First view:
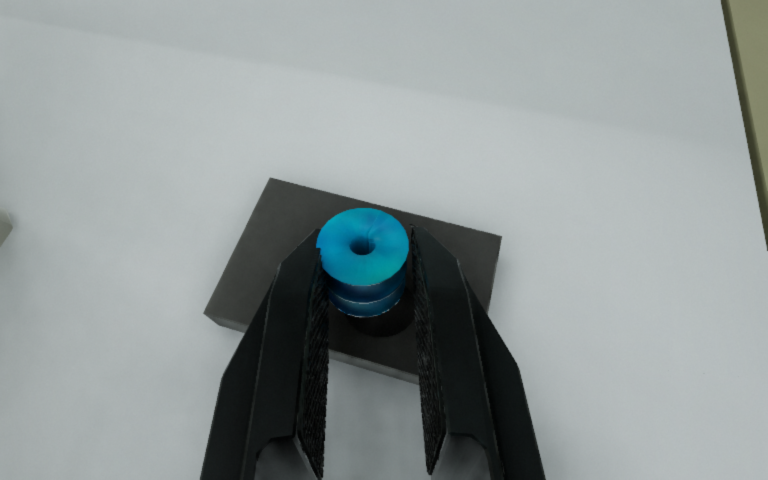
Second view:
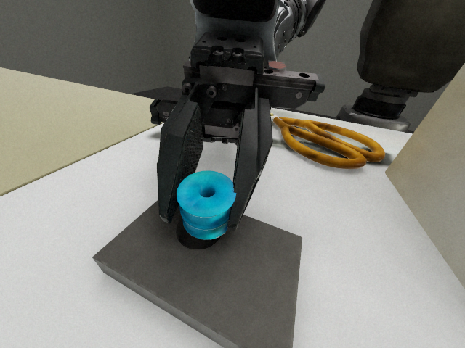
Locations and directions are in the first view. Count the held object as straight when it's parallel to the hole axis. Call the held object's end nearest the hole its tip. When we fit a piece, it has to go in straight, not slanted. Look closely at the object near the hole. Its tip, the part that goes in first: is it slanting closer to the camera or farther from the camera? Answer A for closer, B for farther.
A

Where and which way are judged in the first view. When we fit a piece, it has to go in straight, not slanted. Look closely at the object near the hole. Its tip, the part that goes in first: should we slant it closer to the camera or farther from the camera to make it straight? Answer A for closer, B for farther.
B

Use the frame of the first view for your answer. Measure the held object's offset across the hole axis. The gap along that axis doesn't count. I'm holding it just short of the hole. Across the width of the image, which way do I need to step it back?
To the right.

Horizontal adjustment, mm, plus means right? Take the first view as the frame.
3.9 mm

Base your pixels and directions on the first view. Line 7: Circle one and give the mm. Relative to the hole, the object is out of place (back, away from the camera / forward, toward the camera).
Back, away from the camera, 1.6 mm
